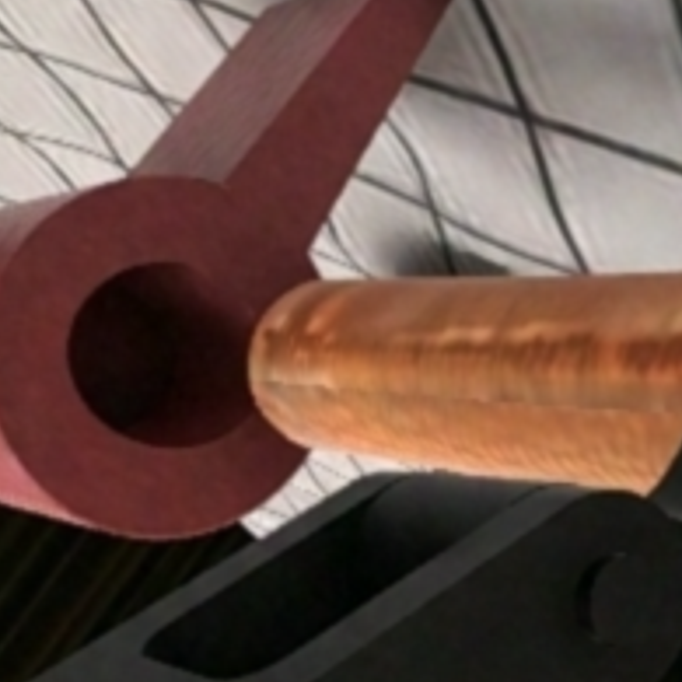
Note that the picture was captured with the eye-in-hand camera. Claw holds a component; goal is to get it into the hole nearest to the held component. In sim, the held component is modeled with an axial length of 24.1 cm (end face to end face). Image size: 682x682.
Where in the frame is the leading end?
(330, 364)
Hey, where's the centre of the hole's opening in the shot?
(172, 356)
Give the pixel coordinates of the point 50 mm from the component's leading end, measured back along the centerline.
(533, 374)
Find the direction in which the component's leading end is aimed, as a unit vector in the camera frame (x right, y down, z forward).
[-0.62, 0.00, 0.79]
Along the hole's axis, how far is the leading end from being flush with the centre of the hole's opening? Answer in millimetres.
8.3 mm
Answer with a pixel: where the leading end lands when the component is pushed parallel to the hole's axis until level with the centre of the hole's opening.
(305, 364)
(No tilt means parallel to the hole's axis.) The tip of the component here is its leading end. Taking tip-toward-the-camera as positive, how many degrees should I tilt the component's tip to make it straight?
-3 degrees
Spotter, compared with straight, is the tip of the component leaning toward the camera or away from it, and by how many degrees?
Toward the camera, 3°
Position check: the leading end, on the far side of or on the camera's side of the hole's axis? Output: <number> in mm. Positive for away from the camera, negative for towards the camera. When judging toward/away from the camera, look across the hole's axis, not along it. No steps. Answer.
+19.2
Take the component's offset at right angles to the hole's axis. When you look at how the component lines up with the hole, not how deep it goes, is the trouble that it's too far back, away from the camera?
Yes
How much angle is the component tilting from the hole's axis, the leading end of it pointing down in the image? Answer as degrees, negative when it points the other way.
-1
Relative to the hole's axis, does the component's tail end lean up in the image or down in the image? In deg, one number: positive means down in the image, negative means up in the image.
+1
